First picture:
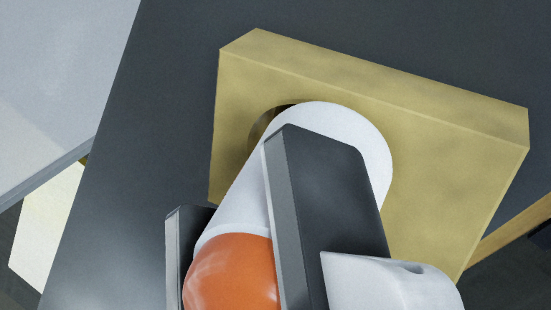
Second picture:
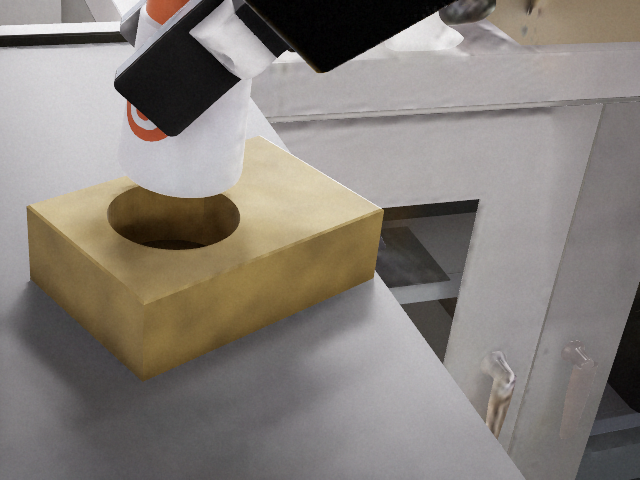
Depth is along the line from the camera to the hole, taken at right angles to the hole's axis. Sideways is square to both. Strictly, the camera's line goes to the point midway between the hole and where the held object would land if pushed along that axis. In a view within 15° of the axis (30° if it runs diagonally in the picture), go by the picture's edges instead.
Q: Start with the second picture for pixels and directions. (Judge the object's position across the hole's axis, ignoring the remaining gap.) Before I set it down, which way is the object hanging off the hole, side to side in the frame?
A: Right

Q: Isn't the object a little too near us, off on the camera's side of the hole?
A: No

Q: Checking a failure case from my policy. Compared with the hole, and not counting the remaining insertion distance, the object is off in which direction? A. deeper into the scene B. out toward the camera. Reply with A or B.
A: A

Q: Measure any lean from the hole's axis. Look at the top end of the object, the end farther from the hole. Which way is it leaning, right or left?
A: Right

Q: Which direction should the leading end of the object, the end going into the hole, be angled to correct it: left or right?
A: right

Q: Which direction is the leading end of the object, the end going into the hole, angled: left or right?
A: left
